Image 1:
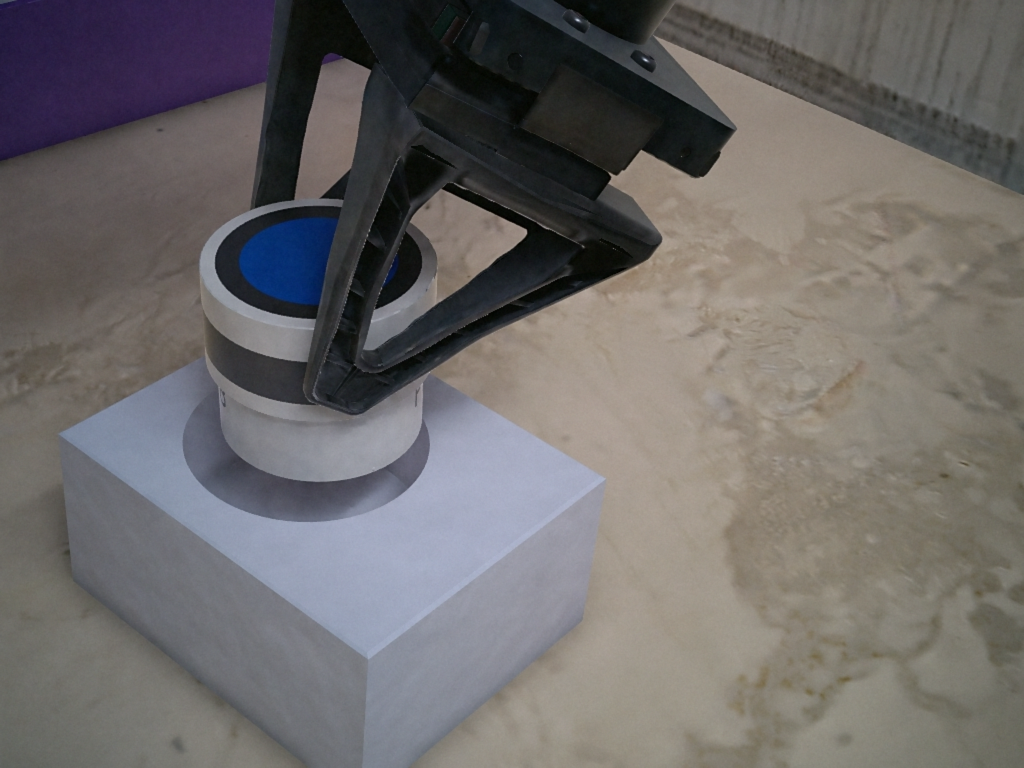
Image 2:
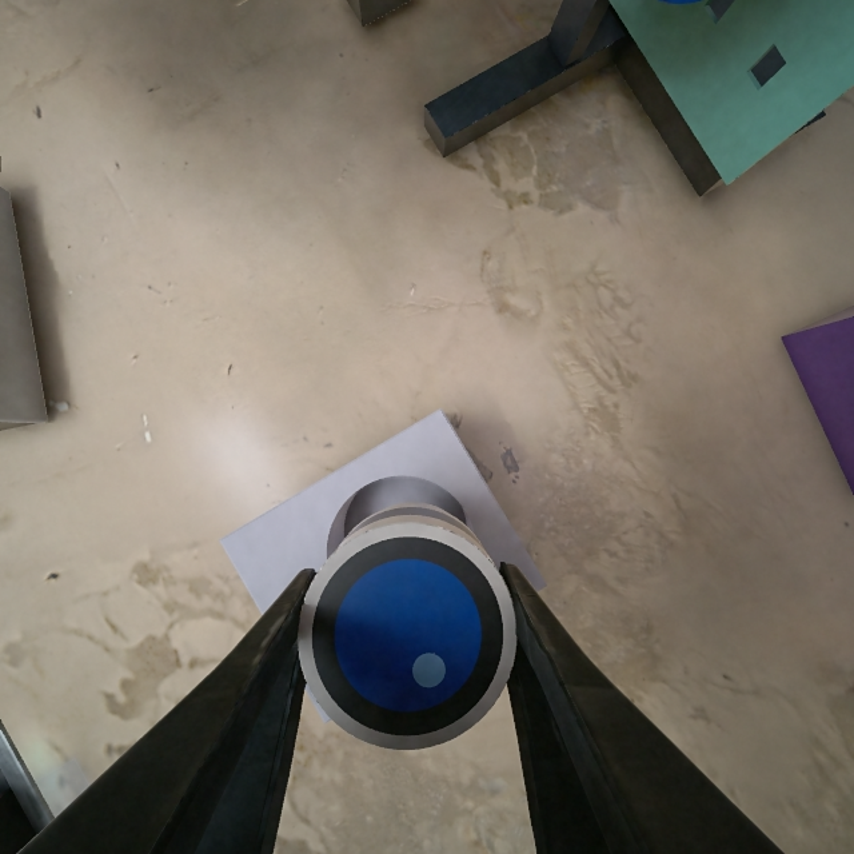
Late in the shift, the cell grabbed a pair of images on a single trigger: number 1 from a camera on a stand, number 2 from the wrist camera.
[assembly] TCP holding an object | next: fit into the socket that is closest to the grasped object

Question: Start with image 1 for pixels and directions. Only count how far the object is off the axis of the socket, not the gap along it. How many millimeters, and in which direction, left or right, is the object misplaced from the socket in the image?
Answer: 3.4 mm, right
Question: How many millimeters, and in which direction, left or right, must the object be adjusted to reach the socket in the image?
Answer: 3.4 mm, left
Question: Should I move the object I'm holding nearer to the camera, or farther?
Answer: I should move it nearer.
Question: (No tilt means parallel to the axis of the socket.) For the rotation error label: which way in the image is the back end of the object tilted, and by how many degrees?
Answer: Left, 2.0°
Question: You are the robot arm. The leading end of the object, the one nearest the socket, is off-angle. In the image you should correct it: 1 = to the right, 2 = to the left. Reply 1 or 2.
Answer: 2
